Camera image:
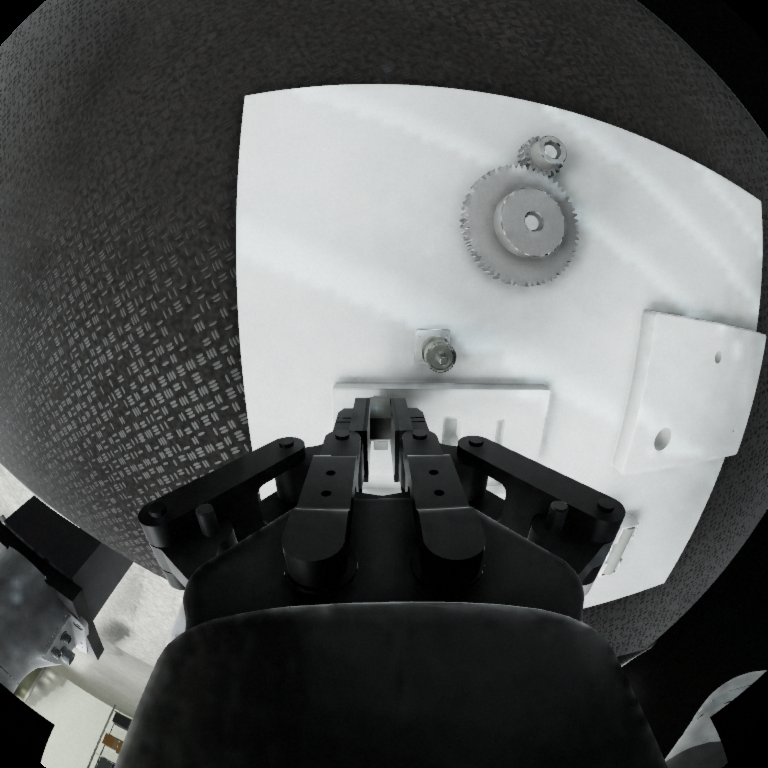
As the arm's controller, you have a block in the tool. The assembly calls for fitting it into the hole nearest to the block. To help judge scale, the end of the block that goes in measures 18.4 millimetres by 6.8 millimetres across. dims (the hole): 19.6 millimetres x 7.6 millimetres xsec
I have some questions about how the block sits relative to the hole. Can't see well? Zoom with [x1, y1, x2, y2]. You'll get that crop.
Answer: [310, 350, 450, 490]
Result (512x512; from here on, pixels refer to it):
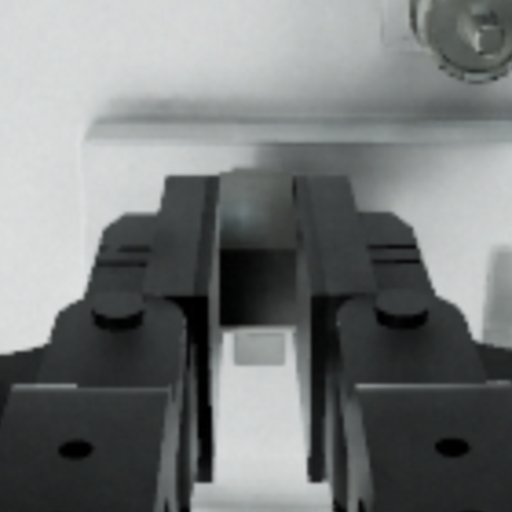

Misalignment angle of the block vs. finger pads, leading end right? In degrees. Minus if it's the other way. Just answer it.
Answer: 0

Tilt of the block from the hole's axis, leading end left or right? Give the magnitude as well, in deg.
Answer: 0°

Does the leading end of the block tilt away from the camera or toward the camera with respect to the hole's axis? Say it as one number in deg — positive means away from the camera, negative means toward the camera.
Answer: 7

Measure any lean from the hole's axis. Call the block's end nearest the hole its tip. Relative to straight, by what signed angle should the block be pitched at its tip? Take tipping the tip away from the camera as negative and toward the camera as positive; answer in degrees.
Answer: +7°

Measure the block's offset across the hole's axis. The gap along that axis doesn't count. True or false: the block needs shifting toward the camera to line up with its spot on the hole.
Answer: False

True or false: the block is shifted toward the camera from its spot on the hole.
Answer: True

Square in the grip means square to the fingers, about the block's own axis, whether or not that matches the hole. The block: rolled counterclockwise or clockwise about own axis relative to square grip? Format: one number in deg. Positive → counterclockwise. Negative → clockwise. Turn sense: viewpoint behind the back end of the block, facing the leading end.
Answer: 0

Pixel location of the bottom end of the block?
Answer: (257, 232)

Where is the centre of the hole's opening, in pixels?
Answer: (260, 305)

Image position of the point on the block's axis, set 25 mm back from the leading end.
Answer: (257, 287)

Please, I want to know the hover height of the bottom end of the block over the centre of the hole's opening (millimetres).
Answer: 2.5 mm

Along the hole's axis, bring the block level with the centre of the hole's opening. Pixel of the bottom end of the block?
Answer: (257, 225)
